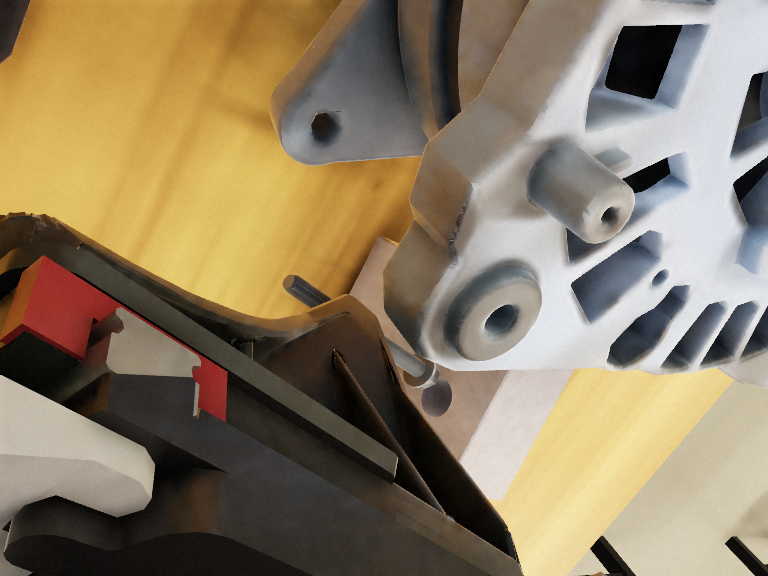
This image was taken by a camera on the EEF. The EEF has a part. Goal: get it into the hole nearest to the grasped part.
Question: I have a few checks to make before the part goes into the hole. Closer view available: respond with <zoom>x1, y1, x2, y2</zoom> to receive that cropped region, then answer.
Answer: <zoom>330, 300, 500, 470</zoom>
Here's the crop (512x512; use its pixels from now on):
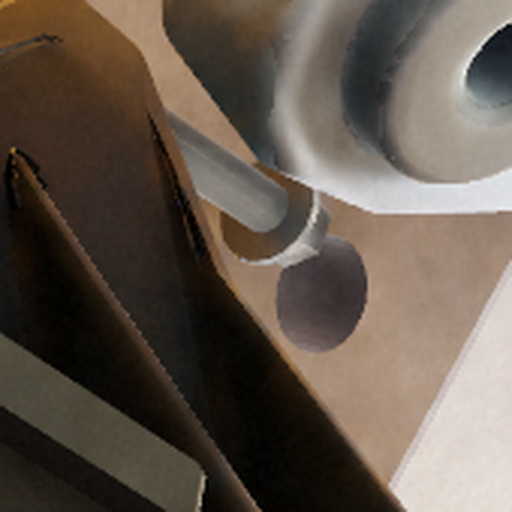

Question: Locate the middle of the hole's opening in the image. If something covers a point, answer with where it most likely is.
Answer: (320, 293)

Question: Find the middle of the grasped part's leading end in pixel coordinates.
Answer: (301, 231)

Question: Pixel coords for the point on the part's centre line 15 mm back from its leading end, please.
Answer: (211, 170)

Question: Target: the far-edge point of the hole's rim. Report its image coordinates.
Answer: (277, 281)

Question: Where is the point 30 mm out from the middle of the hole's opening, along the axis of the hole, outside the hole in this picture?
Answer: (102, 238)

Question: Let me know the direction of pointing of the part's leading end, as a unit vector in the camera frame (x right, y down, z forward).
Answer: [0.58, 0.44, 0.68]

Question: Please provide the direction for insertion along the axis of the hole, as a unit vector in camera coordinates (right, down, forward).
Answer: [0.69, 0.26, 0.67]

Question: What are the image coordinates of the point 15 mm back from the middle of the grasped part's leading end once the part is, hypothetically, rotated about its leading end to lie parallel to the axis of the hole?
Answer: (192, 201)

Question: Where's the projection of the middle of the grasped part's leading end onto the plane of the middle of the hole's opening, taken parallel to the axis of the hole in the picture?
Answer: (364, 249)

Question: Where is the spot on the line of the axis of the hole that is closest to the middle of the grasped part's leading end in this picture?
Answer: (256, 277)

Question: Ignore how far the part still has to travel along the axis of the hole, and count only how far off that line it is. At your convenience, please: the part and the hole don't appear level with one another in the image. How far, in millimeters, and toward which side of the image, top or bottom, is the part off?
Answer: Toward the top, 5.2 mm

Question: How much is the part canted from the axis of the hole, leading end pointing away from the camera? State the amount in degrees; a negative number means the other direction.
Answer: 4

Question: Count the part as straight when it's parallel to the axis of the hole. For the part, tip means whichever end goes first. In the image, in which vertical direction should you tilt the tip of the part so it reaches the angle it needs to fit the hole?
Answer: Up

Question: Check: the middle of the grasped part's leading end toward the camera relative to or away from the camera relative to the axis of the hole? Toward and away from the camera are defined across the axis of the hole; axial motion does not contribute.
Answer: toward

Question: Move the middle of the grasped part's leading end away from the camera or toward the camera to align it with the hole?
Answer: away
